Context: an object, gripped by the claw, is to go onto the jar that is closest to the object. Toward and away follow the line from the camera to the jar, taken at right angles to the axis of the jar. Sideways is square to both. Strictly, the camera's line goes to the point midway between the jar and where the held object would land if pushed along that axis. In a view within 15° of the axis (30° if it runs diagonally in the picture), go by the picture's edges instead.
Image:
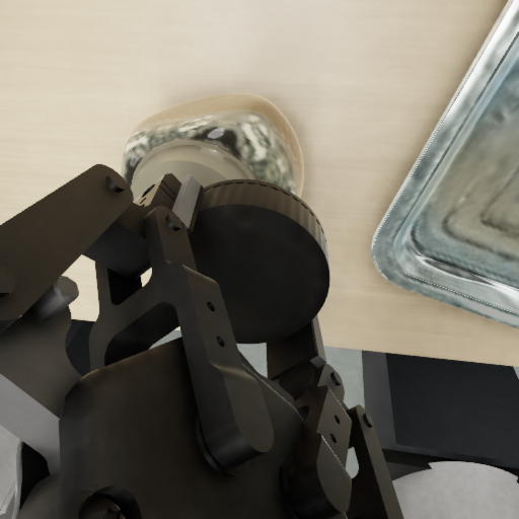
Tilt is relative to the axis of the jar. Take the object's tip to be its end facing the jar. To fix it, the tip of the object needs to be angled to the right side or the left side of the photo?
It needs to be angled to the right side.
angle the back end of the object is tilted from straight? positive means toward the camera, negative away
+2°
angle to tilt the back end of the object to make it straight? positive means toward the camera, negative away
-2°
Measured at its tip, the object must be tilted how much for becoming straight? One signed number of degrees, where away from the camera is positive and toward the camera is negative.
-2°
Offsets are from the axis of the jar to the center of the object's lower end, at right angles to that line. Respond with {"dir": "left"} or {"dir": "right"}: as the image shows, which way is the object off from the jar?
{"dir": "right"}
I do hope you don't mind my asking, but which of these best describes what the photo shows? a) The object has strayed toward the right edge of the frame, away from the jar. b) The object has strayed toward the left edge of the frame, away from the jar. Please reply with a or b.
a
